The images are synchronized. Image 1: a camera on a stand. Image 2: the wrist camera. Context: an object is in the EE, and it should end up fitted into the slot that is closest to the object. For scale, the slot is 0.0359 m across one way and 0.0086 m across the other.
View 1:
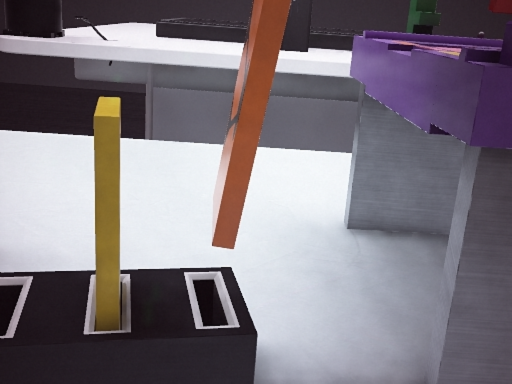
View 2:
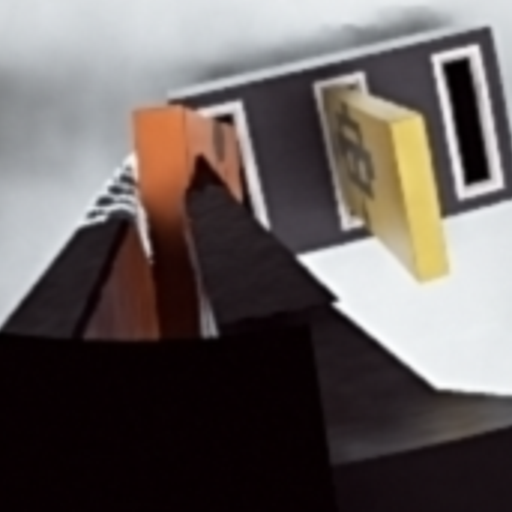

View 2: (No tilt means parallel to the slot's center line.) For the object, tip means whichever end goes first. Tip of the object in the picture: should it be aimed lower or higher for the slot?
higher
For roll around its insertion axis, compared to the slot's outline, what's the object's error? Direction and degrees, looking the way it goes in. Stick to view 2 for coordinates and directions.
Clockwise 7.4°
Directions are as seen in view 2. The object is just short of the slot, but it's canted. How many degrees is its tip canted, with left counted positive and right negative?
-8.3°
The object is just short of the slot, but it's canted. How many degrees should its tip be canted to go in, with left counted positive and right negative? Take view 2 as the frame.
+8.3°
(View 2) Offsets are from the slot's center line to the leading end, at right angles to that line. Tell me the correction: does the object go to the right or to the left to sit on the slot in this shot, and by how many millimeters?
To the right, 3.1 millimeters
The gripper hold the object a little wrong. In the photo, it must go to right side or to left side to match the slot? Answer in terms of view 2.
Right side
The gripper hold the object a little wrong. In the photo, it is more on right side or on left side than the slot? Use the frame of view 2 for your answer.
Left side
